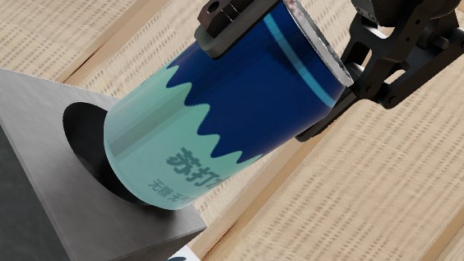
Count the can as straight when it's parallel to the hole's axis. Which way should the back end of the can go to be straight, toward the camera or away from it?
Away from the camera, by 8°.
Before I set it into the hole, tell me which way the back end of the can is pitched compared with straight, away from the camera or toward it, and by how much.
Toward the camera by 8°
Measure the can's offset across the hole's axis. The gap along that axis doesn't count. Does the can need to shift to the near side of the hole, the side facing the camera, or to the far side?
near
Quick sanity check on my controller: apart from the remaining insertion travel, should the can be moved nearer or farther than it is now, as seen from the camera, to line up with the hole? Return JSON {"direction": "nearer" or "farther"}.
{"direction": "nearer"}
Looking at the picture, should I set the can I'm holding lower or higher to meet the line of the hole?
higher
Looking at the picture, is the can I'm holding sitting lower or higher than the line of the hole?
lower
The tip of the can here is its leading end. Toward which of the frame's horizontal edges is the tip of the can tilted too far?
Toward the top edge
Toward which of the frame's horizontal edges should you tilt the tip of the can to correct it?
Toward the bottom edge
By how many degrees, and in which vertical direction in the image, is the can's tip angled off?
4° up
